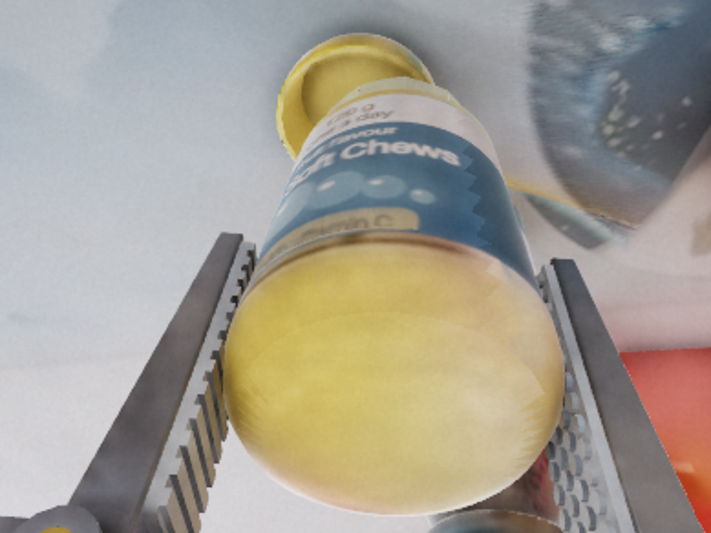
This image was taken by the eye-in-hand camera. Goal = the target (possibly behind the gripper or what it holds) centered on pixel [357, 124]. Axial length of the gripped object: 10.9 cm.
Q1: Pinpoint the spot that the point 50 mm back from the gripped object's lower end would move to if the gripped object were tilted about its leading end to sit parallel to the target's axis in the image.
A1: (394, 253)
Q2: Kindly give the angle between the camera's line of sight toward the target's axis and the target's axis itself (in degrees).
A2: 30 degrees
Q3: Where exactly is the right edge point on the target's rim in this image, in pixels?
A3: (433, 131)
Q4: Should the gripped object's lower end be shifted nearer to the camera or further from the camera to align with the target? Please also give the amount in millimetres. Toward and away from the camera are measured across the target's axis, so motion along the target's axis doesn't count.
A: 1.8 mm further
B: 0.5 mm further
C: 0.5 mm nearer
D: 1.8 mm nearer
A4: A
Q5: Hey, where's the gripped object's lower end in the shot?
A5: (397, 151)
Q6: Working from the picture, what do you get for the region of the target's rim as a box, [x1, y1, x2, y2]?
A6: [282, 53, 433, 184]
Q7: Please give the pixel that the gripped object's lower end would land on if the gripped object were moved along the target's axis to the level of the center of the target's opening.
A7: (398, 123)
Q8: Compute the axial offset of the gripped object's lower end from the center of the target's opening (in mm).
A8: 19.0 mm
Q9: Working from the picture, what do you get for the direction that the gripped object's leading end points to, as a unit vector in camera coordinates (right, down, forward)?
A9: [0.03, -0.50, 0.86]
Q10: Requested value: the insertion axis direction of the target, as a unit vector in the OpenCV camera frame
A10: [0.04, -0.59, 0.81]
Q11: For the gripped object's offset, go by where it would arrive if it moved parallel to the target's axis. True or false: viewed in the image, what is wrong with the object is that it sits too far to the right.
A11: True
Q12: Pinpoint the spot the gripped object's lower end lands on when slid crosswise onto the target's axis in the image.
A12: (353, 152)
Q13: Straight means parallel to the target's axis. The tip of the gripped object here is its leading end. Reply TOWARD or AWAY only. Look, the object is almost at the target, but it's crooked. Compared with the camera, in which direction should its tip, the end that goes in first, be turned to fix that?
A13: TOWARD
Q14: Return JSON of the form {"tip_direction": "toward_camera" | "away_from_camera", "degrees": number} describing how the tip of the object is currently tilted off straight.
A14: {"tip_direction": "away_from_camera", "degrees": 6}
